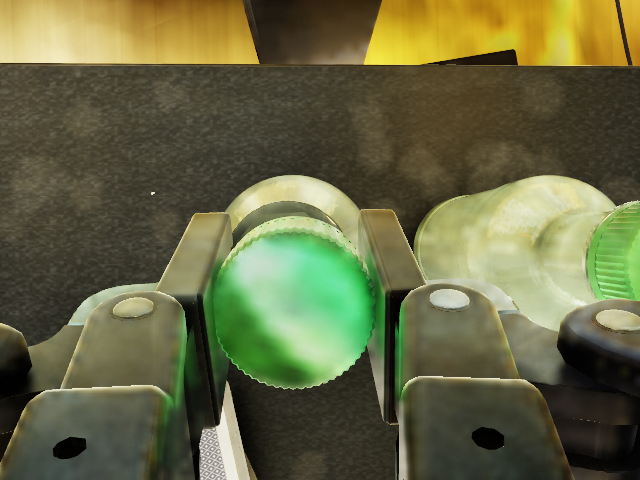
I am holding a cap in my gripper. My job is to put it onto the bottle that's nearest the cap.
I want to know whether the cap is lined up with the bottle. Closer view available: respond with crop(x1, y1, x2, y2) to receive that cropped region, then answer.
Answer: crop(170, 150, 430, 410)
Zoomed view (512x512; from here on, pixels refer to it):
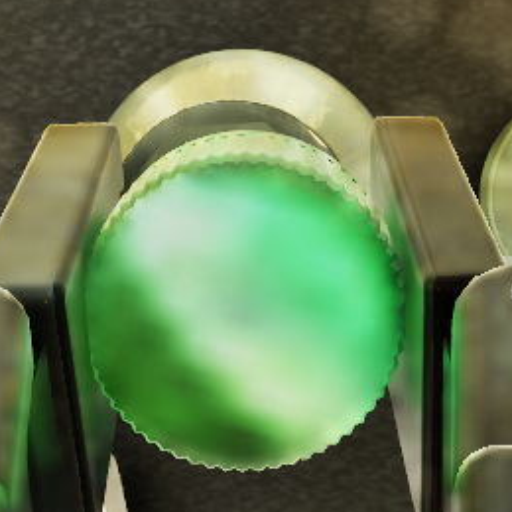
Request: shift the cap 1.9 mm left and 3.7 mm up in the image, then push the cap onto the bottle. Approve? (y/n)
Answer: No. Tilt the cap's rear end 8.4° up in the image, pivoting on its leading end. Then make that move, and push it straight on.
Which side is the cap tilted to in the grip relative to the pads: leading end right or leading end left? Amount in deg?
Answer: 0.4° right
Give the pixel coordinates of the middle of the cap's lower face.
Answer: (247, 273)
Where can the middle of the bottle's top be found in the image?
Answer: (227, 230)
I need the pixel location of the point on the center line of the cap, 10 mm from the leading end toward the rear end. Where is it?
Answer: (245, 300)
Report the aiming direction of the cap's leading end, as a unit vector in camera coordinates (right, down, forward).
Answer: [-0.02, -0.15, 0.99]
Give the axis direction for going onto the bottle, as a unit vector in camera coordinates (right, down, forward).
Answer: [-0.02, 0.00, 1.00]
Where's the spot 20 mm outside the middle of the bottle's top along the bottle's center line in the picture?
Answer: (219, 242)
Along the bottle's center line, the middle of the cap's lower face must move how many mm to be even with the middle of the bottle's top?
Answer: Can't tell exactly from nearly end-on: probably 0 to 13 mm. A look from the side would help.
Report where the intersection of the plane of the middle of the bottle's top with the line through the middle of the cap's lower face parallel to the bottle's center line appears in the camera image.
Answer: (248, 270)
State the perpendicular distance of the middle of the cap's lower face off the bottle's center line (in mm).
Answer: 4.2
